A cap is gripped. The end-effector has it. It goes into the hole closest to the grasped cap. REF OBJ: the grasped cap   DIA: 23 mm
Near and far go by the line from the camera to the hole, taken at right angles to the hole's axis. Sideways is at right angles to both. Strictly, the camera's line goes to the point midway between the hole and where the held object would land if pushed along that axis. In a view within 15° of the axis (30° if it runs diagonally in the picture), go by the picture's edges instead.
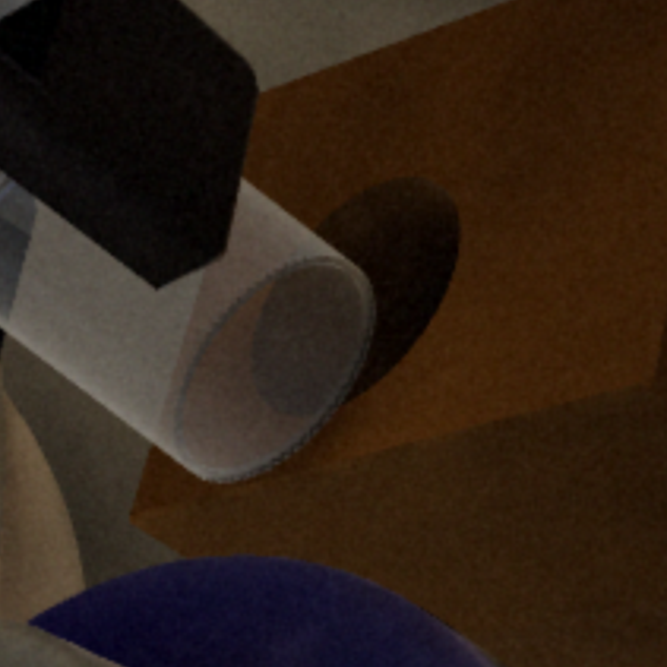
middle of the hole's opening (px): x=353, y=294
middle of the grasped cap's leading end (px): x=273, y=367
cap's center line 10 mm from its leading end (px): x=194, y=307
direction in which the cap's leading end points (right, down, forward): [0.55, 0.50, 0.67]
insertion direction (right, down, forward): [0.58, 0.49, 0.66]
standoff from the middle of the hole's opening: 2 mm
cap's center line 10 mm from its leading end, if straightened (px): x=191, y=309
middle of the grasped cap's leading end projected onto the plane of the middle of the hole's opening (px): x=290, y=380
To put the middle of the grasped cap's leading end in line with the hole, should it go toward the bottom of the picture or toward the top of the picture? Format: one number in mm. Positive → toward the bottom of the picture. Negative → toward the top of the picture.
-9
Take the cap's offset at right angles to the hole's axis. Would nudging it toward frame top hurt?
No
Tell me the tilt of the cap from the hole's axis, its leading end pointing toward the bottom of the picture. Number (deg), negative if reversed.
2
